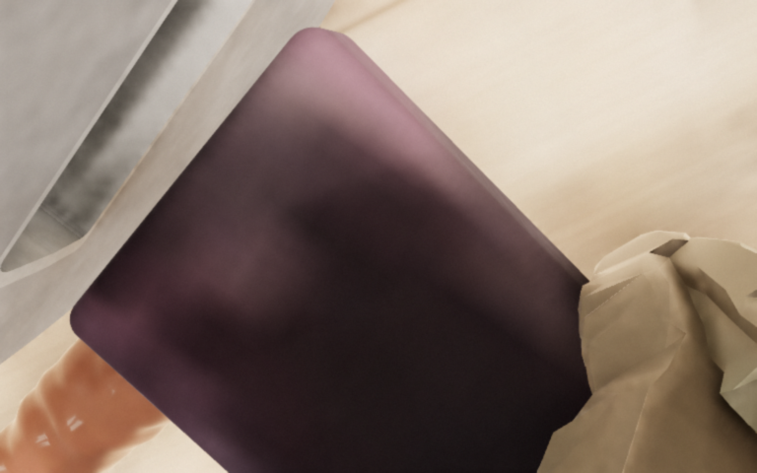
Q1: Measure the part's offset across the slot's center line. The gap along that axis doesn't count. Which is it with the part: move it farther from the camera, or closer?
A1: Move it closer to the camera, 3.1 mm.
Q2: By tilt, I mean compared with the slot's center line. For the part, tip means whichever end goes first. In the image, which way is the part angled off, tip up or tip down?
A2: Tip up
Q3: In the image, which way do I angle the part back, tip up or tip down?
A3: Tip down
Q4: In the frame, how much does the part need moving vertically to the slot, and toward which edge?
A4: 3.9 mm, toward the top edge
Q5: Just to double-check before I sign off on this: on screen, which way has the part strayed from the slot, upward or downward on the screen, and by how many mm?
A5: Downward, 3.9 mm
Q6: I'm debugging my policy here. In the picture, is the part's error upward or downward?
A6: Downward
